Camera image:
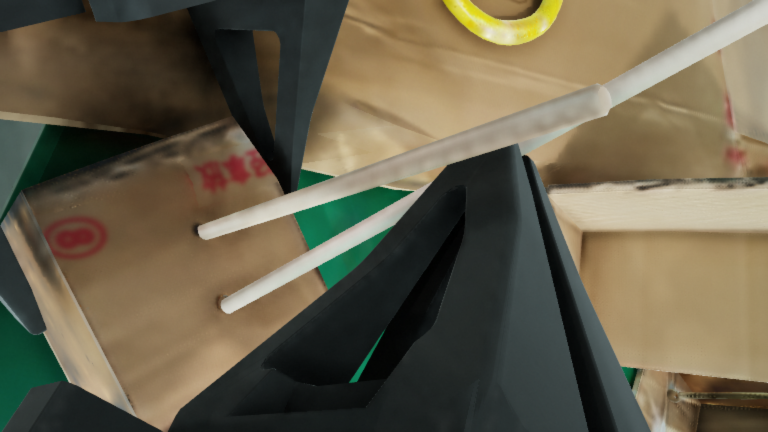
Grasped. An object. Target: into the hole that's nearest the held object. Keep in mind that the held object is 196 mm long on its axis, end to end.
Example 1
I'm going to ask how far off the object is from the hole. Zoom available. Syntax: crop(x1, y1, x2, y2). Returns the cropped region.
crop(170, 260, 280, 370)
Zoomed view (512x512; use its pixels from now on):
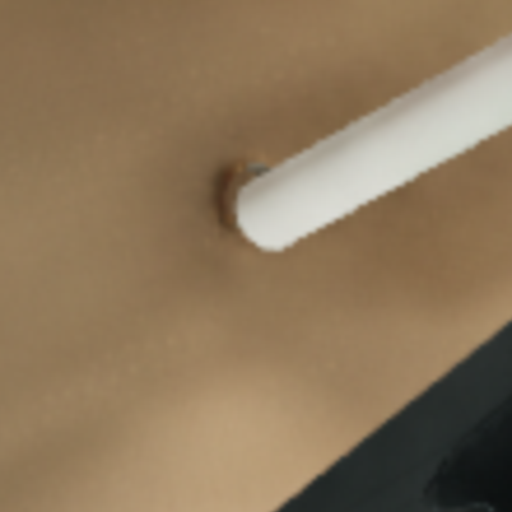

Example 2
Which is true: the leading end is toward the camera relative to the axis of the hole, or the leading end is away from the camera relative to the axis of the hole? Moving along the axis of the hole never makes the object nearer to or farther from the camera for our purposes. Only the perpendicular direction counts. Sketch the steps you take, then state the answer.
Leading end at [260, 217], hole at [257, 198]
Gap along the axis ≈ 4.3 mm
Pushed straight in, it lands at [234, 219]
Its miss has a component of 24.2 px toward the camera
Scale that way ≈ 14.69 px/mm
Offset = 24.2 / 14.69 = 1.6 mm
So: toward

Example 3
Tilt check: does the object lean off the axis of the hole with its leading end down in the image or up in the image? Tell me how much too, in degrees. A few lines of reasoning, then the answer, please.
Leading end at [260, 217]
20 mm back along its center line: [454, 110]
If it were straight, that would be at [394, 206]
The difference has a component of 90.6 px up in the image
At about 16.97 px/mm, that's 90.6 / 16.97 = 5.3 mm
Its back end leans asin(5.3 / 20) = 15° that way, so its leading end points down in the image
So: down, 15°

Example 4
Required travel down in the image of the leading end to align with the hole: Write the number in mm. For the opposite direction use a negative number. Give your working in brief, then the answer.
Leading end at [260, 217], hole at [257, 198]
Gap along the axis ≈ 4.3 mm
Pushed straight in, it lands at [234, 219]
Its miss has a component of 18.7 px down in the image
Scale that way ≈ 15.42 px/mm
Offset = 18.7 / 15.42 = 1.2 mm
So: -1.2

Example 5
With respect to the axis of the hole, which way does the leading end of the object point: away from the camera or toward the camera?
toward
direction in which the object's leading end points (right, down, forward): [-0.72, 0.40, 0.56]
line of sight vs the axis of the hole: 22°
